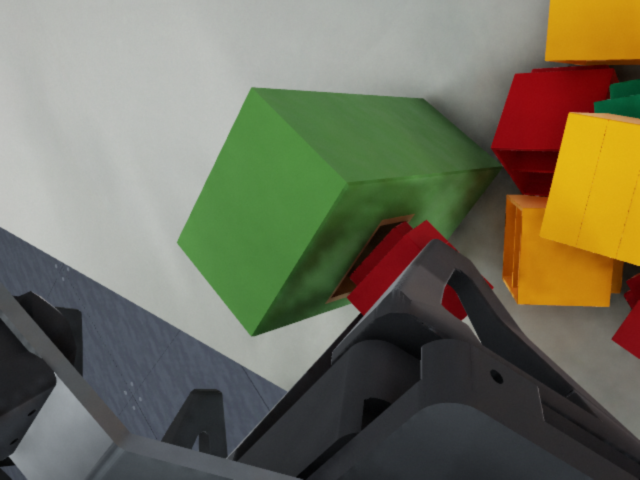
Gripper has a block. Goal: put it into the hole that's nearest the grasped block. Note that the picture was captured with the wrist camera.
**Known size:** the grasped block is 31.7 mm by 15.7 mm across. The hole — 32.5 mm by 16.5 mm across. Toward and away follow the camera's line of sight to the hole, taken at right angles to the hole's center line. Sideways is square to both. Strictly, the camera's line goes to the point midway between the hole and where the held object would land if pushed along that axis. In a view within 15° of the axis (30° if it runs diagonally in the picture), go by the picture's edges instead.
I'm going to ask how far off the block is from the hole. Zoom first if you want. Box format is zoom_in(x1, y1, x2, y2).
zoom_in(240, 120, 460, 340)
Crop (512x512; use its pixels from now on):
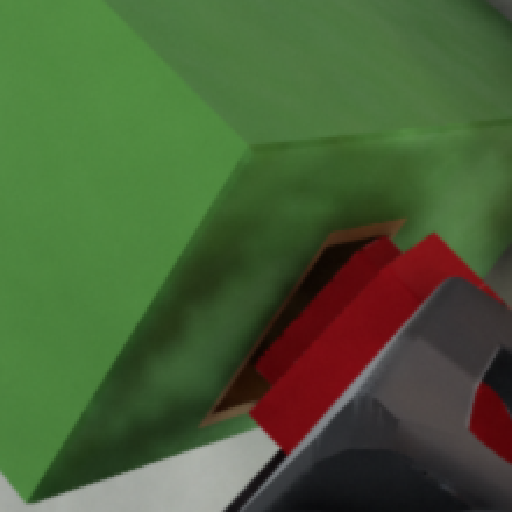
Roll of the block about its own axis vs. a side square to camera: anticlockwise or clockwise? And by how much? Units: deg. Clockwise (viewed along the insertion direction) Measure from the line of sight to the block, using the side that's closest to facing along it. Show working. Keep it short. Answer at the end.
Across its leading end, its midline runs from (265, 356) to (371, 240)
Square to the camera, that would run from (250, 363) to (383, 236)
So it's rolled about 33° anticlockwise
So: anticlockwise, 33 degrees
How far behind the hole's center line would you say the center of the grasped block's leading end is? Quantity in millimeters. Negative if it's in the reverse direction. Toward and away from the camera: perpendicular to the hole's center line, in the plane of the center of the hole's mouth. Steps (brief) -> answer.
Leading end at (316, 300), hole at (301, 324)
Gap along the axis ≈ 2.9 mm
Pushed straight in, it lands at (302, 285)
Its miss has a component of 27.2 px toward the viewer
Scale that way ≈ 2.49 px/mm
Offset = 27.2 / 2.49 = 10.9 mm
So: -10.9
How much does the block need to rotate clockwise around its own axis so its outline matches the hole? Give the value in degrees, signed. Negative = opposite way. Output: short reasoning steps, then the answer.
Across its leading end, its midline runs from (265, 356) to (371, 240)
Matched to the hole, that would run from (264, 357) to (372, 239)
So it's rolled about 2° anticlockwise
So: 2
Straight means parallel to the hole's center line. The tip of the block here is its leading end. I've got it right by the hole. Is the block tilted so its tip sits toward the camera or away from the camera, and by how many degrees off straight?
Tip toward the camera, 14°
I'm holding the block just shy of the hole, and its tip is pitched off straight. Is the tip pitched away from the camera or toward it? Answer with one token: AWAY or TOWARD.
TOWARD
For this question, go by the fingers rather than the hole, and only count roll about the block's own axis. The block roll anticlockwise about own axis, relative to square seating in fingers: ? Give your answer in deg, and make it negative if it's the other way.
4
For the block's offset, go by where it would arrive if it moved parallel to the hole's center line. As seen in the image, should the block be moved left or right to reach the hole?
Left
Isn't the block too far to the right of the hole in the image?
Yes
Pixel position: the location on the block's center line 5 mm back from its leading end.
(342, 326)
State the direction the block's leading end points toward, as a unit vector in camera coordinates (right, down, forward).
[-0.68, -0.71, 0.17]
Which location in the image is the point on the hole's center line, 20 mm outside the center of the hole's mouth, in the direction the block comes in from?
(396, 424)
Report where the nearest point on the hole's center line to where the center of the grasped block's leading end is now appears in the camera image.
(314, 338)
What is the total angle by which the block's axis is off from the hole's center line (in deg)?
14 degrees
